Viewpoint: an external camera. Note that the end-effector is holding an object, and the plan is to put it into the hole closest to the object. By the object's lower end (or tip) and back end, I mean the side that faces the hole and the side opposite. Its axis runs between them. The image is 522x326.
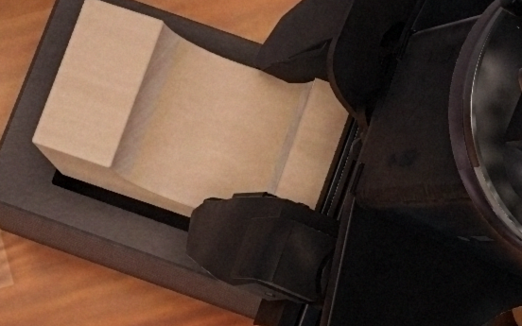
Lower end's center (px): (228, 153)
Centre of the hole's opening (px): (229, 161)
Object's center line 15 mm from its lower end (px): (221, 136)
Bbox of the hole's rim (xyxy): [50, 35, 406, 290]
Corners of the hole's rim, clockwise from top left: (107, 35), (406, 139), (354, 290), (50, 183)
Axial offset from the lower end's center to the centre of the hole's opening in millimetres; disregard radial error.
Can't tell exactly when looking along the axis: probably 0 to 19 mm. A look from the side would settle it.
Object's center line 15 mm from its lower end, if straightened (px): (229, 135)
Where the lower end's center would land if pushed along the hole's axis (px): (227, 160)
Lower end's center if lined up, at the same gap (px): (229, 154)
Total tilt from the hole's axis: 6°
